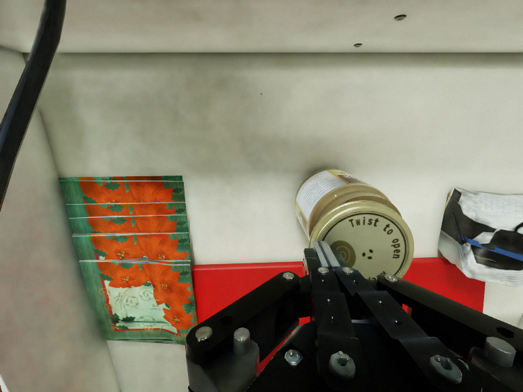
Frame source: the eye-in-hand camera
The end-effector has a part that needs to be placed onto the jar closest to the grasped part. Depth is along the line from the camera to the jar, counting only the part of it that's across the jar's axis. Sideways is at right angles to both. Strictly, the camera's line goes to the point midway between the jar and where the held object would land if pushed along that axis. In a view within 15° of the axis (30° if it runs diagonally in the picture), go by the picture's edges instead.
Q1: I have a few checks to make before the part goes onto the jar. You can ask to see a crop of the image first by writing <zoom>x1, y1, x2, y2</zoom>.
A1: <zoom>270, 100, 470, 300</zoom>
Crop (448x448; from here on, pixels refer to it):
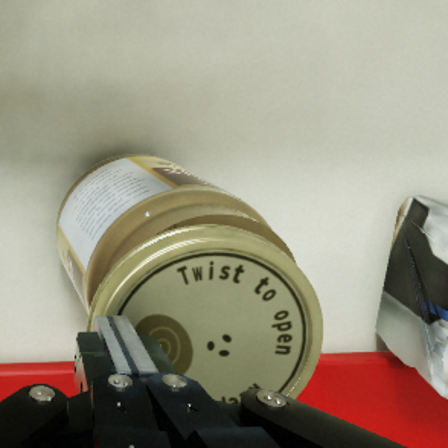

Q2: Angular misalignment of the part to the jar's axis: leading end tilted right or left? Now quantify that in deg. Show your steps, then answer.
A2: Leading end at (197, 331)
10 mm back along its center line: (209, 345)
If it were straight, that would be at (211, 348)
The difference has a component of 0.3 px left
At about 3.26 px/mm, that's 0.3 / 3.26 = 0.1 mm
Its back end leans asin(0.1 / 10) = 1° that way, so its leading end points right
Answer: Right, 1 degree

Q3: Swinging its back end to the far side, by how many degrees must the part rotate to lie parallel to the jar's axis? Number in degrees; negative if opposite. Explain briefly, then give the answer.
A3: Leading end at (197, 331)
10 mm back along its center line: (209, 345)
If it were straight, that would be at (211, 348)
The difference has a component of 3.1 px to the near side
At about 2.7 px/mm, that's 3.1 / 2.7 = 1.1 mm
Its back end leans asin(1.1 / 10) = 6° that way, so its leading end points to the far side
Answer: 6
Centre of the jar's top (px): (205, 305)
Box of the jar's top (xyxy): [109, 214, 300, 387]
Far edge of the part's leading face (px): (264, 404)
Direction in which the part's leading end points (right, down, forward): [0.04, -0.23, 0.97]
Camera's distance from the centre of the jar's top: 19.5 cm
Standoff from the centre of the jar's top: 8.0 mm
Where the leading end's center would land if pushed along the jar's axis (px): (187, 319)
